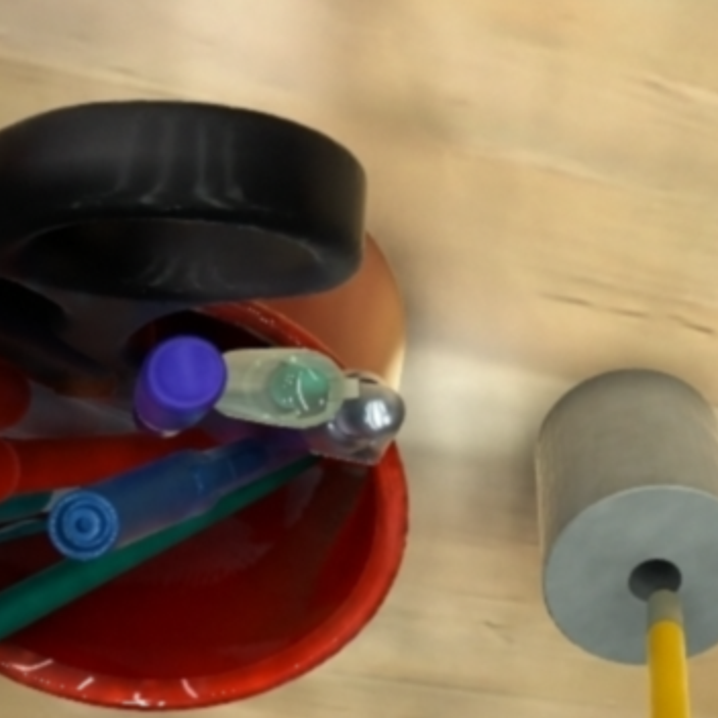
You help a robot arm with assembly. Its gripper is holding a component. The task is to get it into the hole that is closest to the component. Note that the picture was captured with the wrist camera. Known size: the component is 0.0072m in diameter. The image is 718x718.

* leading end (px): (664, 600)
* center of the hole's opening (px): (654, 580)
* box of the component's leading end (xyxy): [649, 587, 678, 613]
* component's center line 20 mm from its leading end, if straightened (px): (677, 667)
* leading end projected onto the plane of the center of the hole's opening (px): (657, 566)
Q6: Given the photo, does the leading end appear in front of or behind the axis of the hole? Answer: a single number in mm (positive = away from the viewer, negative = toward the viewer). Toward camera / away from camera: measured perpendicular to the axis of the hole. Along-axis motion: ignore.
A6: -3.7
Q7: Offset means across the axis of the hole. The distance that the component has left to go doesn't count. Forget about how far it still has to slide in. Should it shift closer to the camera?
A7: No
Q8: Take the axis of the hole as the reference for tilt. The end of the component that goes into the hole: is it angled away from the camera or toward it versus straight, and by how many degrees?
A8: Away from the camera, 12.1°
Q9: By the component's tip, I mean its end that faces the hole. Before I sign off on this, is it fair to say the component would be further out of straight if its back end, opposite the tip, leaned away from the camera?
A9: No
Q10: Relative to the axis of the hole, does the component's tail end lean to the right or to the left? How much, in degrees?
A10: left, 4.5°
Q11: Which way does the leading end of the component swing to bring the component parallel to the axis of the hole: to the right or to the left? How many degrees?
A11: left, 4.5°
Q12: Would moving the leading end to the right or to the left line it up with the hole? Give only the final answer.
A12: left
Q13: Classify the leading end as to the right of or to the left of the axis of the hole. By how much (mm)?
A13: right, 1.1 mm
